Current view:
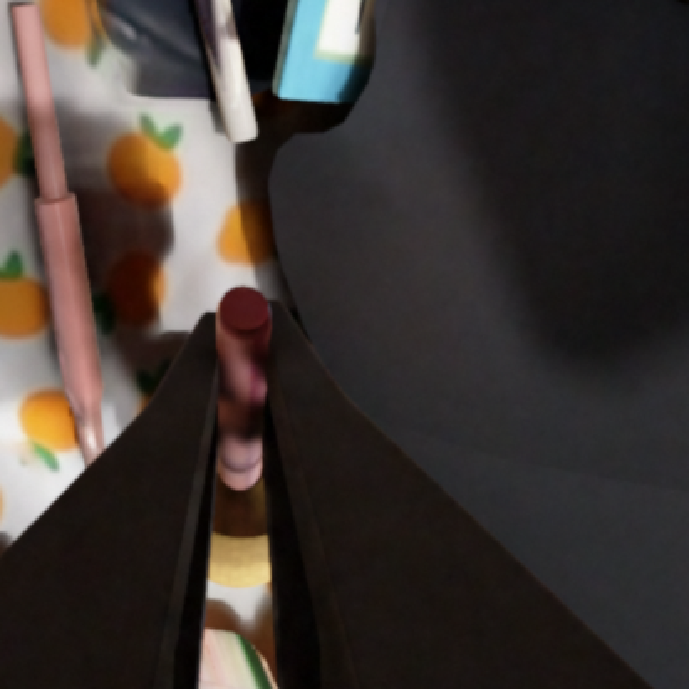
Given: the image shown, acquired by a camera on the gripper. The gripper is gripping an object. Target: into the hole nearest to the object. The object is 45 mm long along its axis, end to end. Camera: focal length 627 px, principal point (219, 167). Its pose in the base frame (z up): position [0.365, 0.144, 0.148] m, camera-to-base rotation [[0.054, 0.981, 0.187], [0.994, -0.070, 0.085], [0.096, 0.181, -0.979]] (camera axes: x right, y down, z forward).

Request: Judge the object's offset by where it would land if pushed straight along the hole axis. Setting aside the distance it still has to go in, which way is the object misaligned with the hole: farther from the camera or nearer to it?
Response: Nearer
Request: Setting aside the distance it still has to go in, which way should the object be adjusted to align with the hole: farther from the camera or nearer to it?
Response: Farther
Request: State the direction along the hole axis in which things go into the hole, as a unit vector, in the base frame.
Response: [0.90, -0.02, -0.44]
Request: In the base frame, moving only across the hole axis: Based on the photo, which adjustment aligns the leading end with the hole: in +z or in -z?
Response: -z
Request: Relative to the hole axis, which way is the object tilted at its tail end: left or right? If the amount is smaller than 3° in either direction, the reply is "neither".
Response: neither
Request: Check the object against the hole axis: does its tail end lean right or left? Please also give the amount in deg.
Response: 0°
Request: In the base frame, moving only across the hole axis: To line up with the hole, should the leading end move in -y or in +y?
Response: +y
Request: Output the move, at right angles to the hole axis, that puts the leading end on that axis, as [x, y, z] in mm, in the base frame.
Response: [-1.9, 1.2, -4.1]
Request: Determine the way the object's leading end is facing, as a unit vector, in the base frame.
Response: [0.89, -0.01, -0.46]
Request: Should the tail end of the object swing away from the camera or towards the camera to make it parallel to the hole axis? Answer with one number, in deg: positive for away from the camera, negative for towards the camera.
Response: 1
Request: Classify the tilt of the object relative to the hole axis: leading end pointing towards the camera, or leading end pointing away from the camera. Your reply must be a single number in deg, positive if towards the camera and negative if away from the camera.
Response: -1
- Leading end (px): (238, 464)
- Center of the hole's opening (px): (240, 459)
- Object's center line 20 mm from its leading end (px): (241, 405)
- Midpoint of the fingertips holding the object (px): (240, 331)
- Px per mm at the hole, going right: 5.0
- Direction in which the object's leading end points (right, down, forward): [0.00, 0.79, 0.61]
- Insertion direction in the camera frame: [-0.02, 0.81, 0.59]
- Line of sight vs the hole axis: 29°
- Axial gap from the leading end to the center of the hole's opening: 6.5 mm
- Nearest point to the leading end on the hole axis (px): (241, 441)
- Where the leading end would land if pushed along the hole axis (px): (237, 482)
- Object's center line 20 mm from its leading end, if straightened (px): (242, 402)
